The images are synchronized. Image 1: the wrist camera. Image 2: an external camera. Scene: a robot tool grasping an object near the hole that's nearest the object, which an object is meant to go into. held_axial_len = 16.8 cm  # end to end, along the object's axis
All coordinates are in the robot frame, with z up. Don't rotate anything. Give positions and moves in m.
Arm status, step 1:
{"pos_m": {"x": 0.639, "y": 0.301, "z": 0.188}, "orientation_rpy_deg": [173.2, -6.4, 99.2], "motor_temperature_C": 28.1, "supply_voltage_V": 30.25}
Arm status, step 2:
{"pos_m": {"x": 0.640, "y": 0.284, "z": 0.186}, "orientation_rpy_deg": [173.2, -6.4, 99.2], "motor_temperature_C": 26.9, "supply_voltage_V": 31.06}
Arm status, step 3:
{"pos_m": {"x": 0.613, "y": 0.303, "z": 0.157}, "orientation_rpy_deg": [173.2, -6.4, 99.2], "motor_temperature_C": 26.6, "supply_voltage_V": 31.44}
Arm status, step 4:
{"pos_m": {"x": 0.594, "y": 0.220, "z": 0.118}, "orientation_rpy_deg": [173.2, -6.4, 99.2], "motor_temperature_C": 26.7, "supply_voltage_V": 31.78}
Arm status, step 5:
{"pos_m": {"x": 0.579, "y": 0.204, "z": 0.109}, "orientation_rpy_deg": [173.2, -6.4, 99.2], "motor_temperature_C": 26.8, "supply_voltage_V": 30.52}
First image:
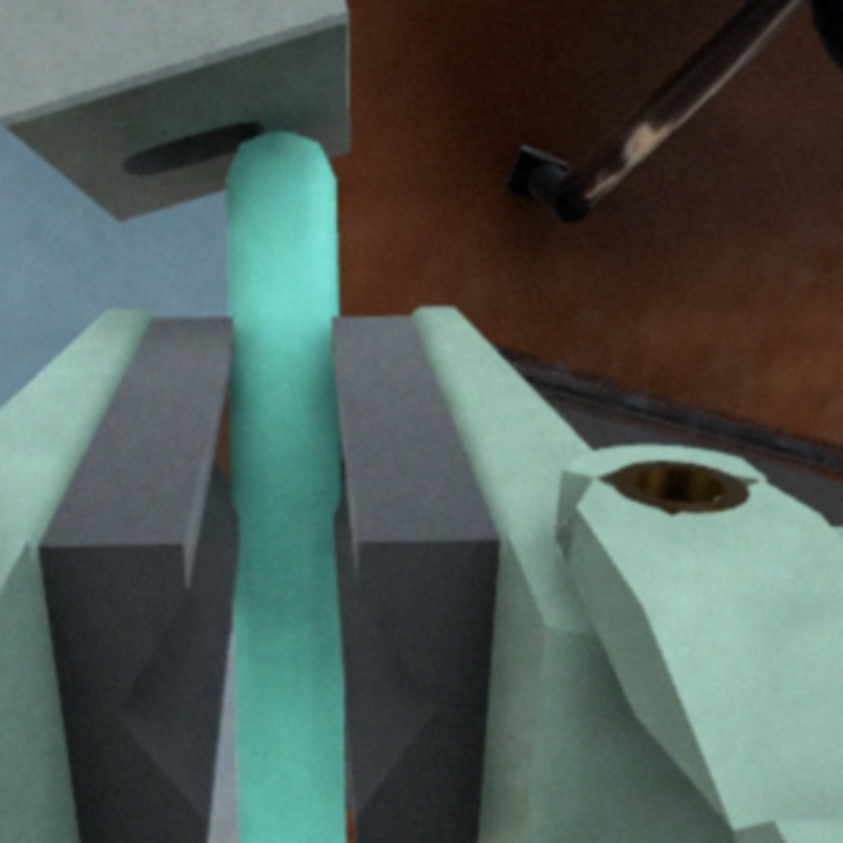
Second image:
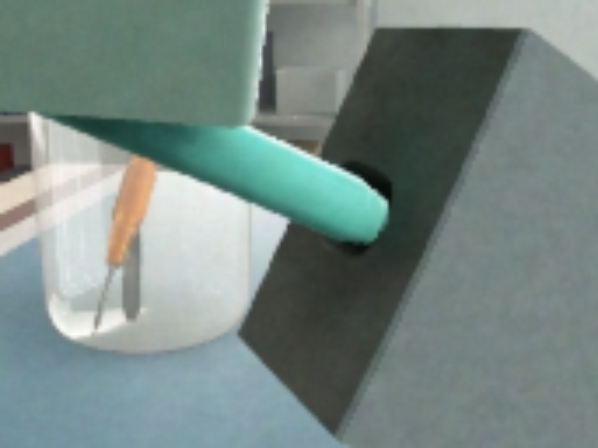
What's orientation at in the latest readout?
[173.2, -6.4, 99.2]
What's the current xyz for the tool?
{"x": 0.579, "y": 0.204, "z": 0.109}
